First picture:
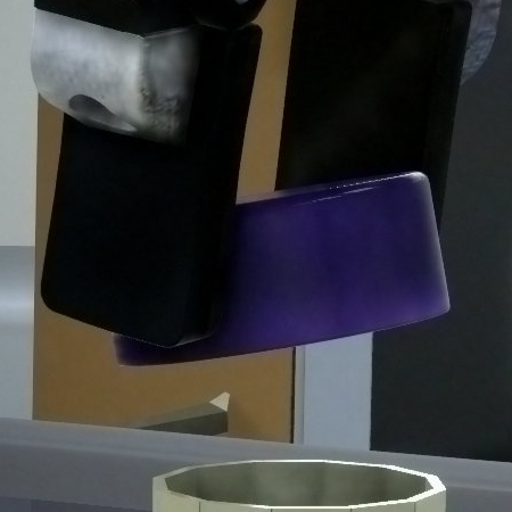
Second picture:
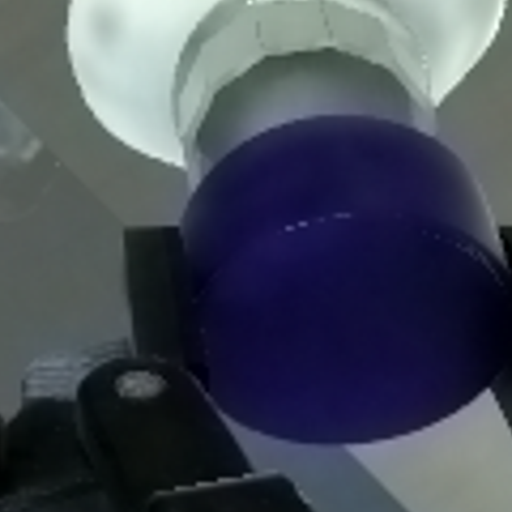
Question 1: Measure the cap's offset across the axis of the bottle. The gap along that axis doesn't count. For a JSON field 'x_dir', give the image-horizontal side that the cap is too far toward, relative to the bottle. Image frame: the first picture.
left
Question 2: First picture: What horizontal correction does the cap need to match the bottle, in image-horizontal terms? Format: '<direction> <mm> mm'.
right 2 mm
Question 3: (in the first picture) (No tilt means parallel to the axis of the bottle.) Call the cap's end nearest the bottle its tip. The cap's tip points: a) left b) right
b
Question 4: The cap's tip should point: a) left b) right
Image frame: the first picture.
a
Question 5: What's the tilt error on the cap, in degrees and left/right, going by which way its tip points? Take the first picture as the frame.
11° right
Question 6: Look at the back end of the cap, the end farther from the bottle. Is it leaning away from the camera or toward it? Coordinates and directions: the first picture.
Away
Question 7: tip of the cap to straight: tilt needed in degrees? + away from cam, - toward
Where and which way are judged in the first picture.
+4°
